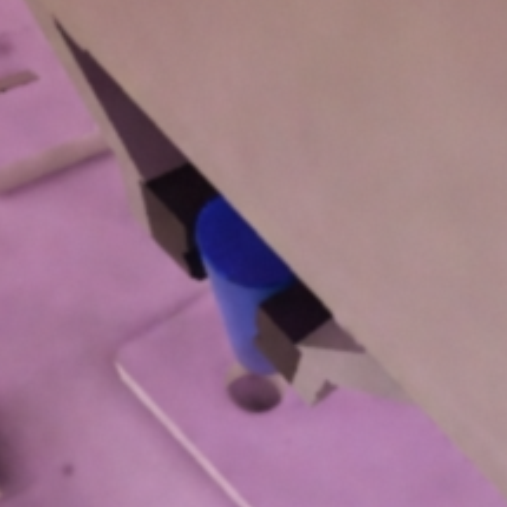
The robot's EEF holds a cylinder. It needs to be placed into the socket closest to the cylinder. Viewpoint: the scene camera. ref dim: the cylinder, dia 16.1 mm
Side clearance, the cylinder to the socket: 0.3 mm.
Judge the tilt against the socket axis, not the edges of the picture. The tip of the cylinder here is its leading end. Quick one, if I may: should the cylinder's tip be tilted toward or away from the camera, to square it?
Toward
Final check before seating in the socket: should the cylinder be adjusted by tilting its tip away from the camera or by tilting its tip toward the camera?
It should be adjusted by tilting its tip 9° toward the camera.
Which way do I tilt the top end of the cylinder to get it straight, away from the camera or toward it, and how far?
Away from the camera, 9 degrees
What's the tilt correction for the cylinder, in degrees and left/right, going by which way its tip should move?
6° left
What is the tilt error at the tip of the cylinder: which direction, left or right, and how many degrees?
Right, 6°
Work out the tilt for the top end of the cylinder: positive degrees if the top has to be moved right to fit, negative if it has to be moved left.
+6°
